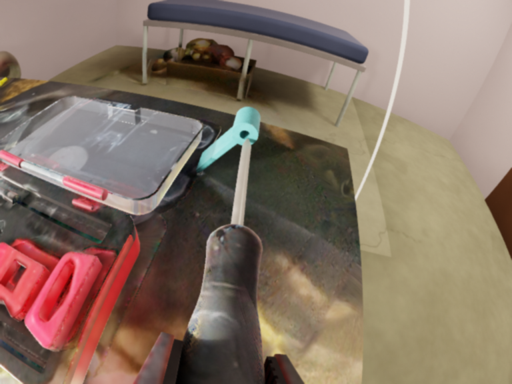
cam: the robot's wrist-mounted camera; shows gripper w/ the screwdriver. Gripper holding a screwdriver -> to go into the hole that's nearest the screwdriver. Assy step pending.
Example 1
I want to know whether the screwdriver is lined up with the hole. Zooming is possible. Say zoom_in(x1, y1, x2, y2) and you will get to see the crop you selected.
zoom_in(200, 100, 300, 200)
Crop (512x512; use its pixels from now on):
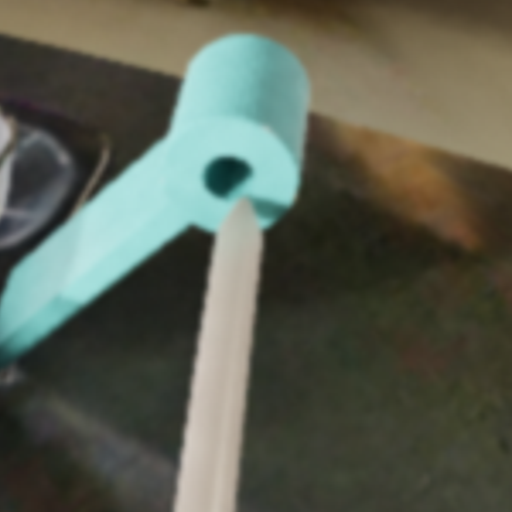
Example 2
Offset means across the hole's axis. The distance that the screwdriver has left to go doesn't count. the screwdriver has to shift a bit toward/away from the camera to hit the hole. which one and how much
toward, 2.6 mm
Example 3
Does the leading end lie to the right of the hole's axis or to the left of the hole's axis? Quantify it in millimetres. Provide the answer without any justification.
2.4 mm right
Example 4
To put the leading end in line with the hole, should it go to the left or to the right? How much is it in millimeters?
2.4 mm left
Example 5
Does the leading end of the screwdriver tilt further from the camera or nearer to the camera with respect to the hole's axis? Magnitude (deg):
2 deg further
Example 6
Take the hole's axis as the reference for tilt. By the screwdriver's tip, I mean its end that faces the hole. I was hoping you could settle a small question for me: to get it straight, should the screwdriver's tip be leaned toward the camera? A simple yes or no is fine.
Yes
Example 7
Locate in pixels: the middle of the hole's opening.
(229, 178)
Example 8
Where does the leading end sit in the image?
(244, 201)
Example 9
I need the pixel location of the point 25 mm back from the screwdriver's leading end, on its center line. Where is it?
(226, 320)
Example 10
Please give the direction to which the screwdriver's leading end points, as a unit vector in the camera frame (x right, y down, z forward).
[0.06, -0.69, 0.73]
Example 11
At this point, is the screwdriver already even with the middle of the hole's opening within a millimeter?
yes
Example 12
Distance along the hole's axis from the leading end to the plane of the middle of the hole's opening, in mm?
0.7 mm
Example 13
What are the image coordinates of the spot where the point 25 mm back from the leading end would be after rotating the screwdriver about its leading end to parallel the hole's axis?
(222, 325)
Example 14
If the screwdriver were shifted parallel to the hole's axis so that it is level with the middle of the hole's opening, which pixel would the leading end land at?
(244, 198)
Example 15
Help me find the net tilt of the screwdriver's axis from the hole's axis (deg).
2
